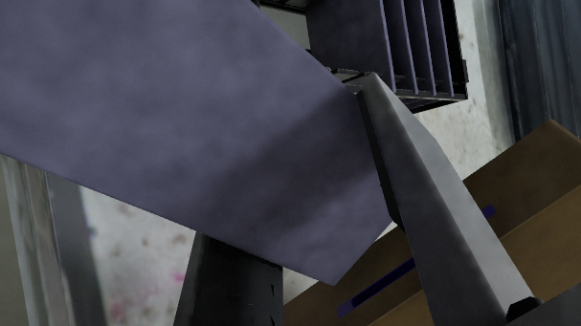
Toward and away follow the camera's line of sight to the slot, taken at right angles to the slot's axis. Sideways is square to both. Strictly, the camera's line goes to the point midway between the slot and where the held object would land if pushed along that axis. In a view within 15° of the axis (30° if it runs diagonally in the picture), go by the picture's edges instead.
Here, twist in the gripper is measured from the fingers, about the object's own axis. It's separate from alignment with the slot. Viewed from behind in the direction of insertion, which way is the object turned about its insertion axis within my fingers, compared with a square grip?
Anticlockwise
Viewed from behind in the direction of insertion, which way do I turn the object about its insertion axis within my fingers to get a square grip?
Clockwise
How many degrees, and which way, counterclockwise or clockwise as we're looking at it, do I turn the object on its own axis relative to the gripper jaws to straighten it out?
15 degrees clockwise
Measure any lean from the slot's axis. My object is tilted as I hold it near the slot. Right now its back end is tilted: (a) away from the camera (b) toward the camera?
b
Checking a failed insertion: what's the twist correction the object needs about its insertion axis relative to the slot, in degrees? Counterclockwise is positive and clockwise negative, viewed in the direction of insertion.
-9°
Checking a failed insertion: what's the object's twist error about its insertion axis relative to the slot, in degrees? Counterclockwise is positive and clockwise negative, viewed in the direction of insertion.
9°
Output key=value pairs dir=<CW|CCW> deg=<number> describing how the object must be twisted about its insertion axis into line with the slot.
dir=CW deg=9
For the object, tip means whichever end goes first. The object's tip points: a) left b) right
b
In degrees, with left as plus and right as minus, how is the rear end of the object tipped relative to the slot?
+11°
